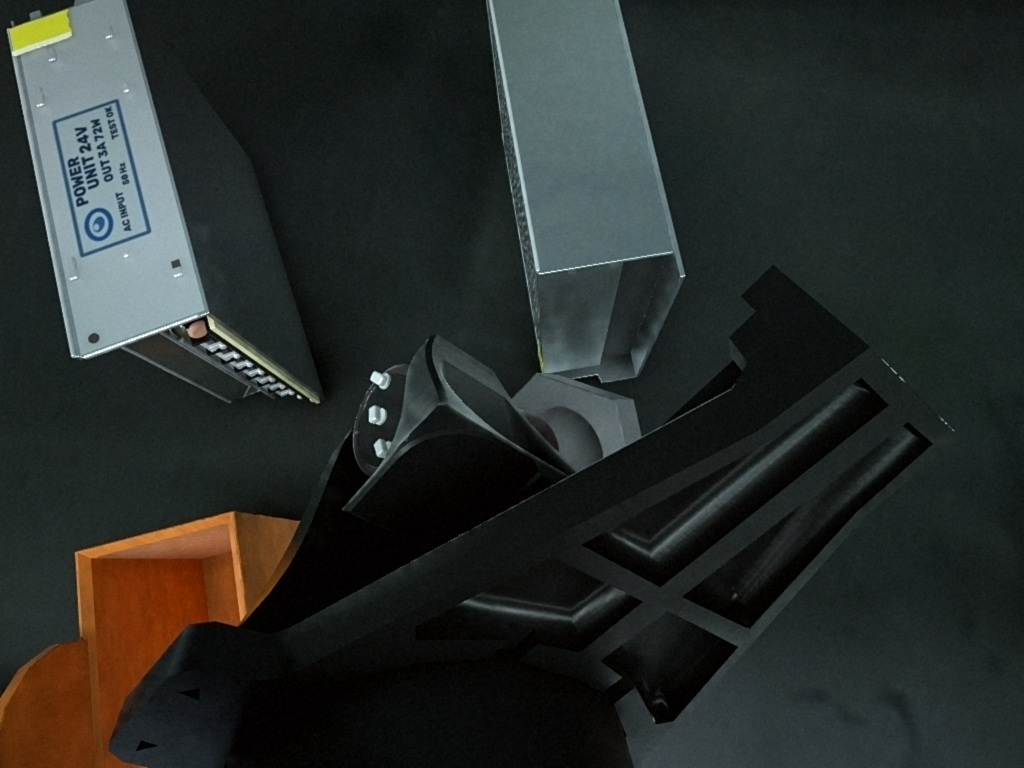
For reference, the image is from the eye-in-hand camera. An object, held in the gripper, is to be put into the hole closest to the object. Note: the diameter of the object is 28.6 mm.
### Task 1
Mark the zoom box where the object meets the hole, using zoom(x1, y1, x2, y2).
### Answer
zoom(300, 280, 670, 650)
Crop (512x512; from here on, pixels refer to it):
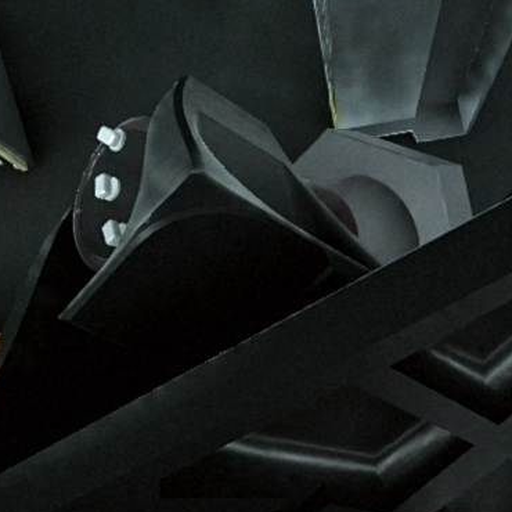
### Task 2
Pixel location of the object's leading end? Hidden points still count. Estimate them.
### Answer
(308, 253)
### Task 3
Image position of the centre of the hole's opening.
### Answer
(349, 248)
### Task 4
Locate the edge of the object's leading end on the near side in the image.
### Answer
(361, 240)
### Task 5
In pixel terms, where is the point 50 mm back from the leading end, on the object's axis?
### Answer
(119, 192)
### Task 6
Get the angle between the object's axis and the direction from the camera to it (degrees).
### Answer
44 deg
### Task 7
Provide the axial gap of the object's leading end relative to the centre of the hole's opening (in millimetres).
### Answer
13 mm
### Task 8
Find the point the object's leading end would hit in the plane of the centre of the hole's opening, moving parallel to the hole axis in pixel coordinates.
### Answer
(336, 248)
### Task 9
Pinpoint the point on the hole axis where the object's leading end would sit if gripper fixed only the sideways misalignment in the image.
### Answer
(322, 253)
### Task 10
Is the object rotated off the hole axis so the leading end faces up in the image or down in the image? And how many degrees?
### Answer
Down, 18 deg
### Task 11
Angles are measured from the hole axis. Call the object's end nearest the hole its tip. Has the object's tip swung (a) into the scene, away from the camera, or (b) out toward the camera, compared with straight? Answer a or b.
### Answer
b
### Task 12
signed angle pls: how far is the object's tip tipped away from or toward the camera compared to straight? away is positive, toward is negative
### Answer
-12°
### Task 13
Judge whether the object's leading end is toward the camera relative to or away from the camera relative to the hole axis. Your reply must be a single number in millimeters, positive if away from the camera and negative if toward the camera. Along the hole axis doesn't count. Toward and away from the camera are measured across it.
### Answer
3
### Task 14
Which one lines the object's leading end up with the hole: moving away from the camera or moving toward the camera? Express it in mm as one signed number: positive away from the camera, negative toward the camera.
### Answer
-3
